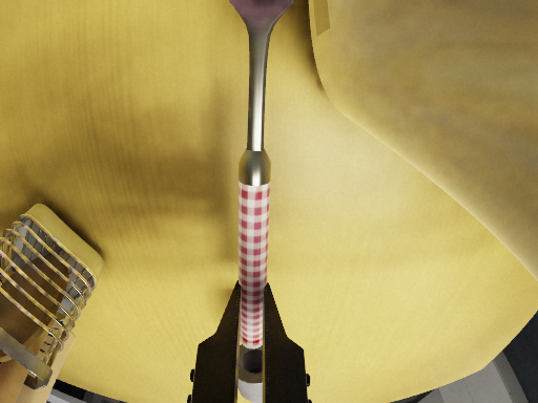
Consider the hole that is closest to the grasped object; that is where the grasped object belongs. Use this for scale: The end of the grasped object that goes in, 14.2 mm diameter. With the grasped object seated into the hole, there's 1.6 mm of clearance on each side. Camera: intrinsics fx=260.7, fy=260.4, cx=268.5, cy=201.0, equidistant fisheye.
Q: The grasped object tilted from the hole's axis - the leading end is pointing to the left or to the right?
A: left
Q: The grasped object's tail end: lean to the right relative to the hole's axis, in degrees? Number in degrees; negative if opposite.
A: 4
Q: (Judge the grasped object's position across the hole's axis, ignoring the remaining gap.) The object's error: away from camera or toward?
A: Away from the camera.
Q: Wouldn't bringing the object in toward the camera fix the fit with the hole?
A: Yes
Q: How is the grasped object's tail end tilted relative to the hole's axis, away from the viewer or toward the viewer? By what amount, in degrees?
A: 1° toward
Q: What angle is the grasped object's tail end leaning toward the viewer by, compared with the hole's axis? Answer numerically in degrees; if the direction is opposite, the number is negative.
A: 1
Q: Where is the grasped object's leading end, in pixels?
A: [252, 339]
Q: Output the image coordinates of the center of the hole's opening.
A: [255, 361]
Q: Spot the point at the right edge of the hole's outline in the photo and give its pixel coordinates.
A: [269, 359]
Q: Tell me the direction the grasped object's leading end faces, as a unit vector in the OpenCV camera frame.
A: [-0.05, 0.87, 0.49]
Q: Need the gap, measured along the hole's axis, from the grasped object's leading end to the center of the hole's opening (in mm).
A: 23
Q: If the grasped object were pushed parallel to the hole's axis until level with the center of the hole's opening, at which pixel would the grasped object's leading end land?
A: [255, 357]
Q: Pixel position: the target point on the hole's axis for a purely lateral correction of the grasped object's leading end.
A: [252, 344]
